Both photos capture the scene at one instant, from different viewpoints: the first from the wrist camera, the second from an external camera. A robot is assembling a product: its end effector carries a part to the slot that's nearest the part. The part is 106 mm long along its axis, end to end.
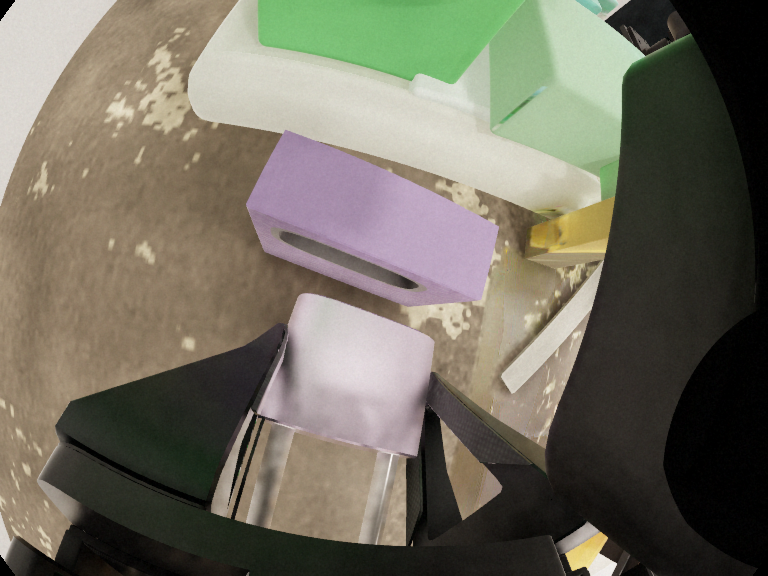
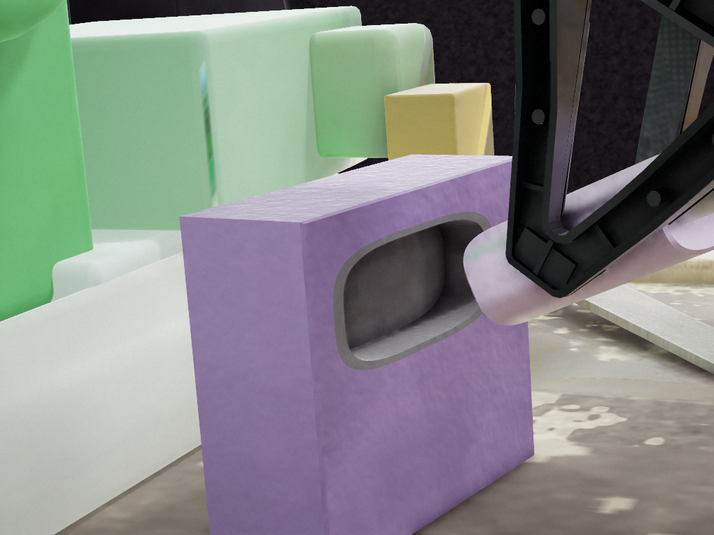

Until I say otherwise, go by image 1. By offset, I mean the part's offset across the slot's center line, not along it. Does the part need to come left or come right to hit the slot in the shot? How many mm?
Left, 13.9 mm

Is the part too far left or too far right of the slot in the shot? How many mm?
Right, 13.9 mm

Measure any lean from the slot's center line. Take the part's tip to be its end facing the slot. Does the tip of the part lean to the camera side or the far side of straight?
It leans to the far side, by 23°.

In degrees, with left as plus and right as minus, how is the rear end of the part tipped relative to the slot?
-3°

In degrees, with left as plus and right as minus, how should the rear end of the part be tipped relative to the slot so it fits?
+3°
